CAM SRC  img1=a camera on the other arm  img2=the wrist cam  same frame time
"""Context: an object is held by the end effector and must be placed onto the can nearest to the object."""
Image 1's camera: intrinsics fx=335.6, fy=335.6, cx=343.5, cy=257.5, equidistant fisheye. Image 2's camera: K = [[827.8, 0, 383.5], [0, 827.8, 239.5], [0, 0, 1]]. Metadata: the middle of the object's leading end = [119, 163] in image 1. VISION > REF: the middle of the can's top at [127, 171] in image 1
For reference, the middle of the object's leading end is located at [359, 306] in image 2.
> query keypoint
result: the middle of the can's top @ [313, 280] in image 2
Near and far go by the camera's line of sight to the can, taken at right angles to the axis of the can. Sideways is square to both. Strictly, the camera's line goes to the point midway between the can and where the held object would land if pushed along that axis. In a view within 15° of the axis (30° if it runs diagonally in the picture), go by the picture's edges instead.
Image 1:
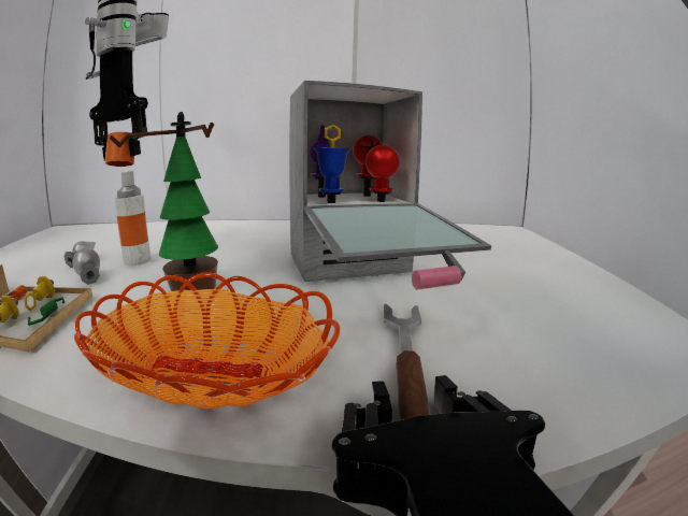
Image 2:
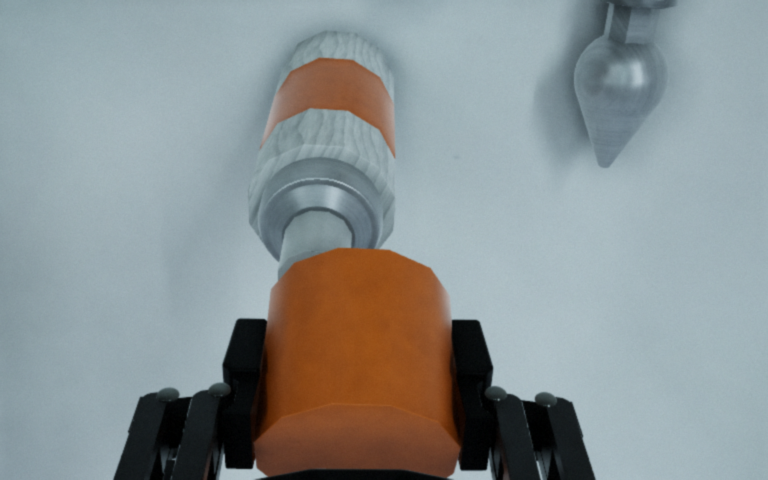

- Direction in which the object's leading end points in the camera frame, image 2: [0.00, -0.74, 0.68]

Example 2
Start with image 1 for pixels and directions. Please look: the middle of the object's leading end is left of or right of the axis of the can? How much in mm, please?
11 mm left

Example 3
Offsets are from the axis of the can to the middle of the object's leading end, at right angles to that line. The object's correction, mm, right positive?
11 mm
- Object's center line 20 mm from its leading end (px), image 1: [120, 149]

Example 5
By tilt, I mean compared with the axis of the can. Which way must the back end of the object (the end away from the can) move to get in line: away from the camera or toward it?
Toward it

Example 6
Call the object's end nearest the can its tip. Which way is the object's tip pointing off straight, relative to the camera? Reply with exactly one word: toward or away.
toward
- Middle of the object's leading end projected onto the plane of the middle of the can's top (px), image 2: [361, 276]
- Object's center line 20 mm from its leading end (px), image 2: [358, 377]

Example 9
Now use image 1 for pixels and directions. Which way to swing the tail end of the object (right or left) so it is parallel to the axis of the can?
Left

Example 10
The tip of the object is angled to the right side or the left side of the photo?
It is angled to the left side.
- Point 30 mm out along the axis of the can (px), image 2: [303, 359]
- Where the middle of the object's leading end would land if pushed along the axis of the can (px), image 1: [120, 172]
